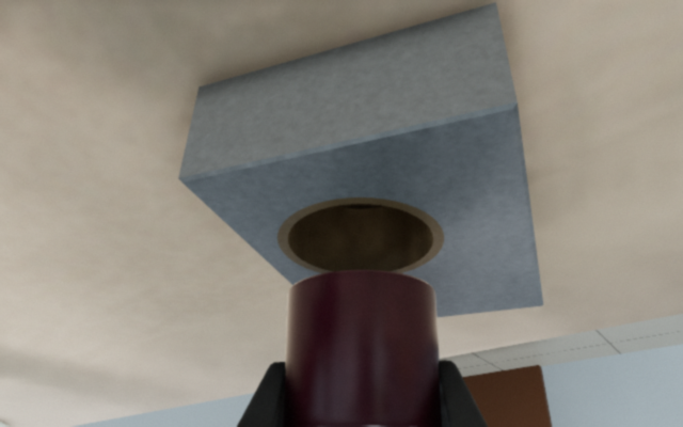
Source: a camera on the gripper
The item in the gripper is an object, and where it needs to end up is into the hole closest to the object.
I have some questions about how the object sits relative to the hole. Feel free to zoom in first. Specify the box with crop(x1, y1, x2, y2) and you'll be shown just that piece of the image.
crop(130, 57, 500, 427)
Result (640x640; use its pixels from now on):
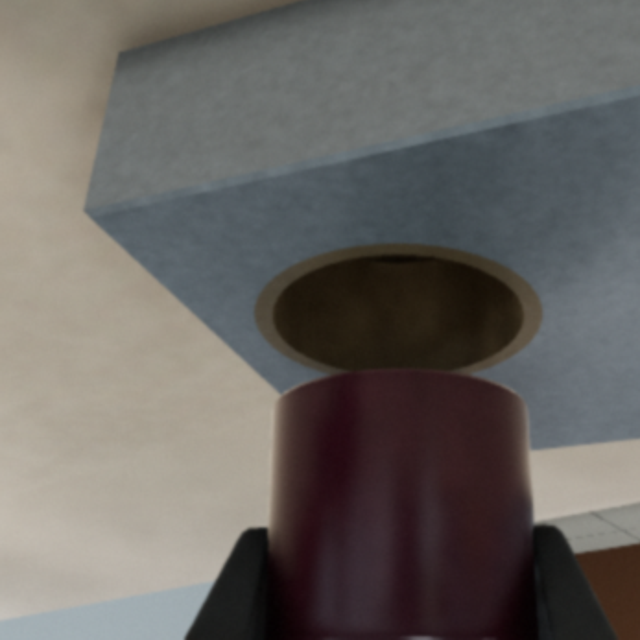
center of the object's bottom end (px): (399, 412)
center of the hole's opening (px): (397, 322)
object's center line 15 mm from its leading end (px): (400, 541)
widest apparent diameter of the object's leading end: 256 px
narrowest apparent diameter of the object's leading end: 80 px
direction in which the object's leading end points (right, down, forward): [0.01, -0.89, 0.45]
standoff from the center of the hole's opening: 12.6 mm
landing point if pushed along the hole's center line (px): (399, 320)
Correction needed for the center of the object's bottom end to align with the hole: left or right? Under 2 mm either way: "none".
none
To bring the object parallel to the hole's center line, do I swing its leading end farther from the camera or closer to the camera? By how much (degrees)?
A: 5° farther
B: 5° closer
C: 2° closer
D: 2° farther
A
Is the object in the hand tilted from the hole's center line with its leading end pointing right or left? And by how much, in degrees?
1° left
